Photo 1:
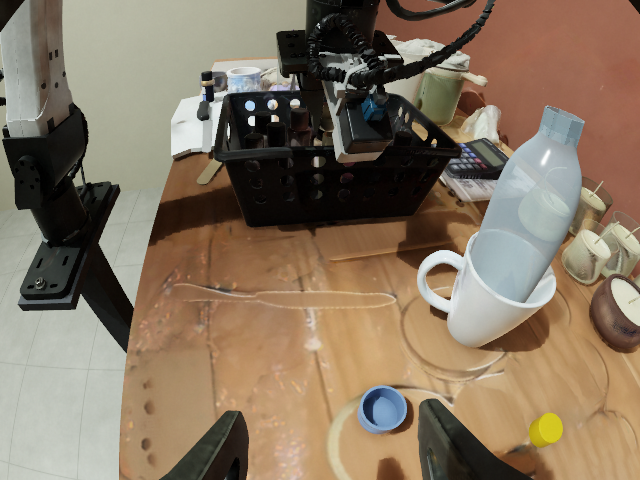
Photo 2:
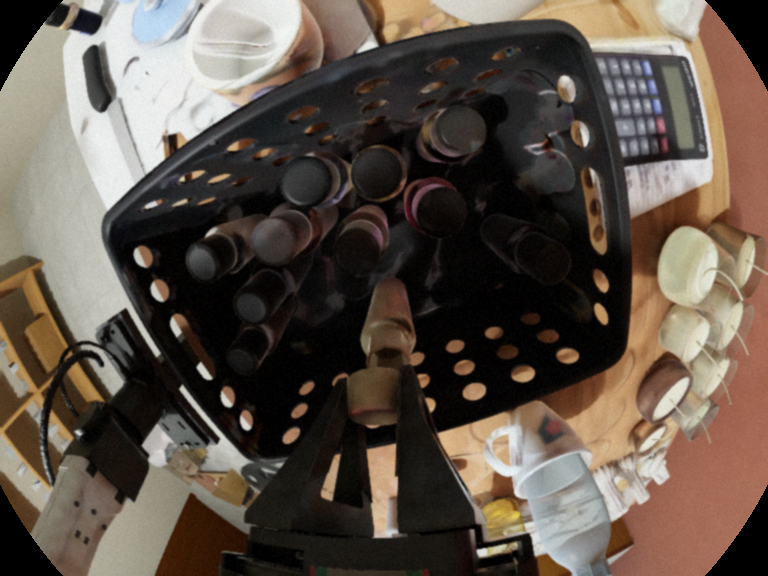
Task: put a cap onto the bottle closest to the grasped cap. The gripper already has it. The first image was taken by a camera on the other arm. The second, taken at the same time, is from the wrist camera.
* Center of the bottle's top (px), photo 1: [333, 134]
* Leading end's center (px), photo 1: [329, 123]
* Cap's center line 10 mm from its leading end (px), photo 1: [330, 116]
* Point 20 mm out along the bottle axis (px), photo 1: [335, 117]
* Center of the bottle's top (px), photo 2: [388, 362]
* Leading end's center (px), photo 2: [376, 379]
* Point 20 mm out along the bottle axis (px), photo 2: [388, 389]
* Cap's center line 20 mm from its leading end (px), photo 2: [378, 419]
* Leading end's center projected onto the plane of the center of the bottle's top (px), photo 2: [377, 363]
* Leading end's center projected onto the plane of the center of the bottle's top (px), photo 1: [328, 133]

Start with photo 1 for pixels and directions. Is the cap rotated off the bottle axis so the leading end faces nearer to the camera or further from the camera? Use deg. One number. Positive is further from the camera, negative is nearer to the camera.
25

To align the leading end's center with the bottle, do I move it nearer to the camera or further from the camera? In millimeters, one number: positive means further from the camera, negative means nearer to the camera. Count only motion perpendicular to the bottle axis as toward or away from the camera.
-0.4

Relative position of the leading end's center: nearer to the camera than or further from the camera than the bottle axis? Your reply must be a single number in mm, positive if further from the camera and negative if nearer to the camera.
0.4

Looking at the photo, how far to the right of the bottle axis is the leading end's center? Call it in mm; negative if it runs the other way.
-5.5

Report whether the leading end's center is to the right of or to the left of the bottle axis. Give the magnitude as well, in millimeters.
Left, 5.5 mm
